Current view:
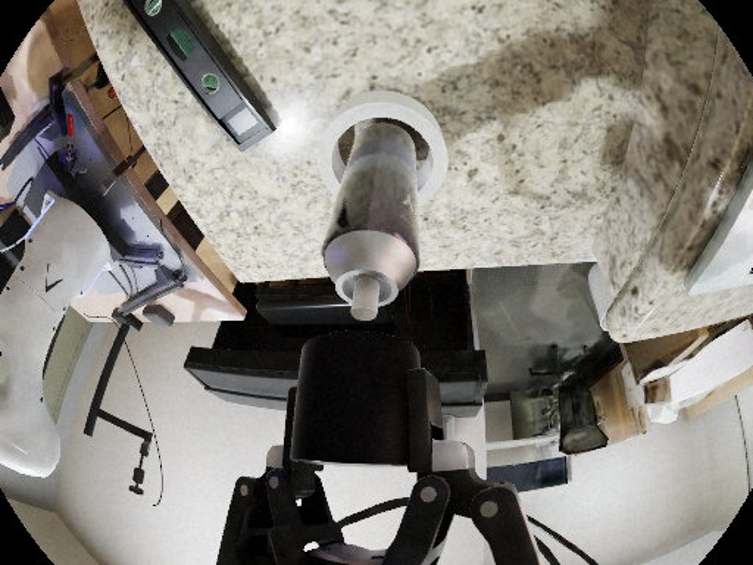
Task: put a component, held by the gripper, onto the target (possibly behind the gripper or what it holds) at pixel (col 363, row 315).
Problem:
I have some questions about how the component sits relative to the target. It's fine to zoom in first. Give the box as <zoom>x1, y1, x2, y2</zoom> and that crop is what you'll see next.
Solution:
<zoom>280, 260, 450, 430</zoom>
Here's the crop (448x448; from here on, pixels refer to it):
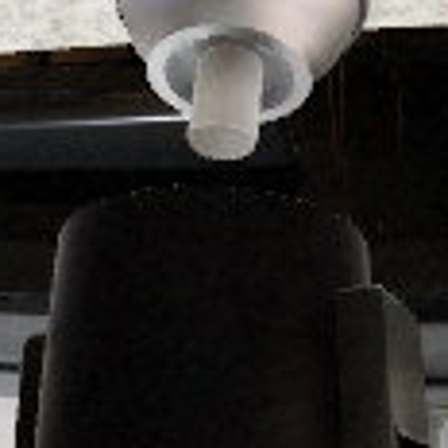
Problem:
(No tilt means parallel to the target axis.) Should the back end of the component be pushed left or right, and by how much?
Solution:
Left, 4°
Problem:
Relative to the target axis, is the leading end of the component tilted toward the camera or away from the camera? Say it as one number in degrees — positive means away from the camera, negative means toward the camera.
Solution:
-1
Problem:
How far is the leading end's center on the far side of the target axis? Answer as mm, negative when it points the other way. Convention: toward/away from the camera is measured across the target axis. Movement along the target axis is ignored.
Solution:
6
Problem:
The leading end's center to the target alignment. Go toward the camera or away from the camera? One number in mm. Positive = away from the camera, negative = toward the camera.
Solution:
-6
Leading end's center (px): (212, 256)
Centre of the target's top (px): (221, 145)
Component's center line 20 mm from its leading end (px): (208, 372)
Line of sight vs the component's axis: 68 deg
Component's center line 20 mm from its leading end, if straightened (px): (200, 371)
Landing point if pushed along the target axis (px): (223, 164)
